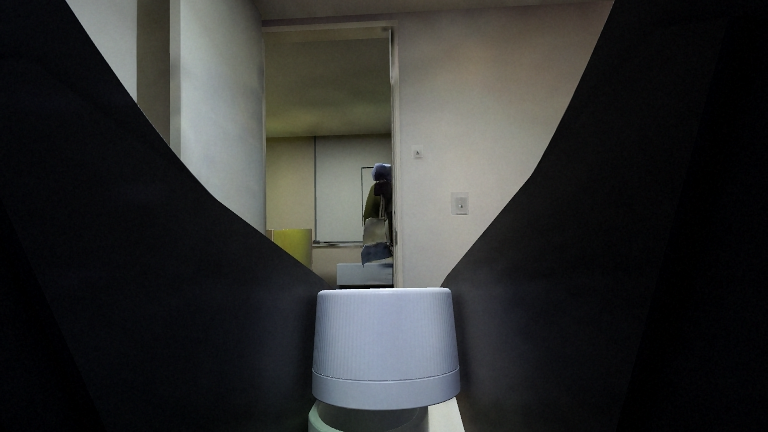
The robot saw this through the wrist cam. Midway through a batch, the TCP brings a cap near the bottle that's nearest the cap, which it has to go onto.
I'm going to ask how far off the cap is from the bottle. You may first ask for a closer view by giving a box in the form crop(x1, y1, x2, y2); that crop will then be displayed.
crop(250, 152, 530, 432)
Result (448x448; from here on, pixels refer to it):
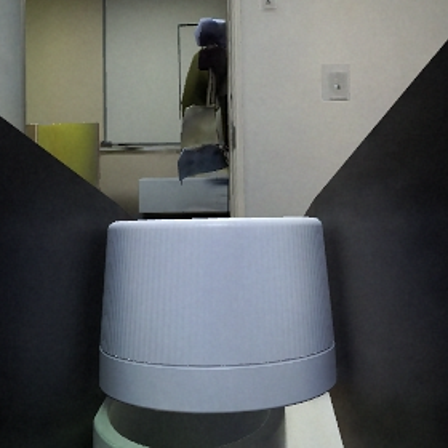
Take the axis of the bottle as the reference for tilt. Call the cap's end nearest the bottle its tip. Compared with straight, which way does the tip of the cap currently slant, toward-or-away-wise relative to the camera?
Toward the camera
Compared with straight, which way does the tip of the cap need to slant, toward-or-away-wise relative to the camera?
Away from the camera
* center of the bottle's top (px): (189, 403)
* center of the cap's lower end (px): (218, 377)
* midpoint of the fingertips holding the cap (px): (215, 244)
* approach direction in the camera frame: [0.02, 1.00, -0.03]
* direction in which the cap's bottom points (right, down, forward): [0.02, 0.98, -0.21]
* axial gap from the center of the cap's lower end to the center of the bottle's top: 3.3 mm
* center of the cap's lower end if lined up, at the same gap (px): (189, 378)
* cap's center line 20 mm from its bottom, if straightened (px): (215, 226)
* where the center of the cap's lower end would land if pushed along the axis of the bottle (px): (218, 403)
